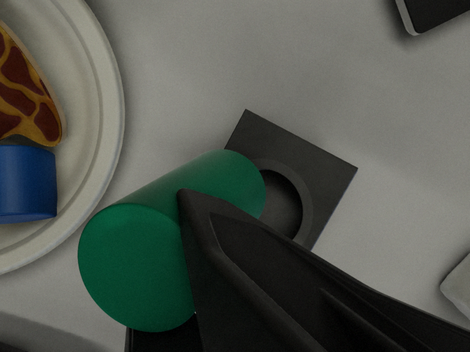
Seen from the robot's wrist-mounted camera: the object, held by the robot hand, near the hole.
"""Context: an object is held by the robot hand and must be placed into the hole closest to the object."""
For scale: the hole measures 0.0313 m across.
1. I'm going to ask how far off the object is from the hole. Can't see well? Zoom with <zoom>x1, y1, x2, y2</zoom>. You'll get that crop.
<zoom>80, 40, 360, 320</zoom>
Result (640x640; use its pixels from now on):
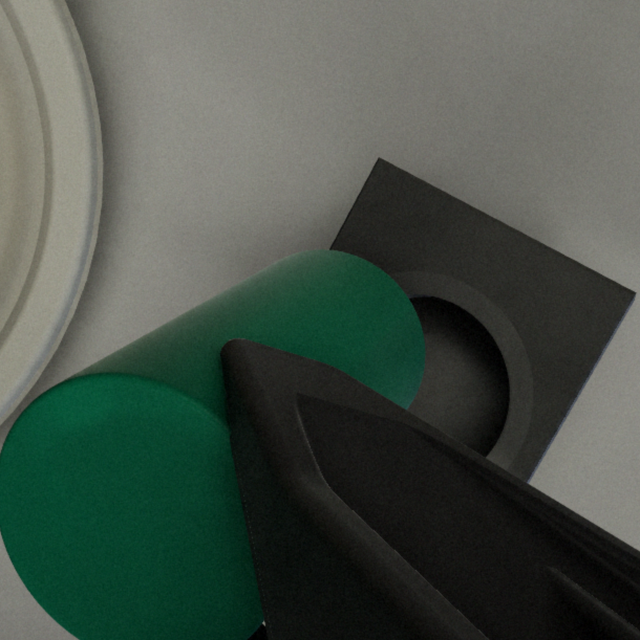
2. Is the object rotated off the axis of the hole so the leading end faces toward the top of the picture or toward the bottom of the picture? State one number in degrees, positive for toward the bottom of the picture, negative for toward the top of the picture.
-16
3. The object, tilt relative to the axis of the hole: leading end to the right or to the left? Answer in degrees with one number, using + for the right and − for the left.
1
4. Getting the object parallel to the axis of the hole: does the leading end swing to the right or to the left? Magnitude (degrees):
1 deg left
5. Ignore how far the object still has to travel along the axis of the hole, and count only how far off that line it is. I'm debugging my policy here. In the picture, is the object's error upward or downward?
Upward
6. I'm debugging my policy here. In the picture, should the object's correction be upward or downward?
Downward
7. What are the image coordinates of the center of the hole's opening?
[411, 391]
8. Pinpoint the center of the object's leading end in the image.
[328, 346]
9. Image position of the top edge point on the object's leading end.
[320, 248]
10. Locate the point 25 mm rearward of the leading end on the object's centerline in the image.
[267, 403]
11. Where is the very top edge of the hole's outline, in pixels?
[411, 293]
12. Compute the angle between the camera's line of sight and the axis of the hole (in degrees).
13
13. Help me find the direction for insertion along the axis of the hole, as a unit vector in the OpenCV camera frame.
[0.27, 0.02, 0.96]
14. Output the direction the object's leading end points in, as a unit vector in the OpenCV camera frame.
[0.28, -0.25, 0.93]
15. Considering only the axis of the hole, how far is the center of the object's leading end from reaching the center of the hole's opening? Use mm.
Unclear when looking along the axis: about 4 to 21 mm. A side view would help.
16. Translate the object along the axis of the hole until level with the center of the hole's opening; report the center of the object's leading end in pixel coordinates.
[357, 345]
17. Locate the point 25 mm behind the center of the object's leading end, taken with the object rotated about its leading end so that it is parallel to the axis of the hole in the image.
[268, 349]
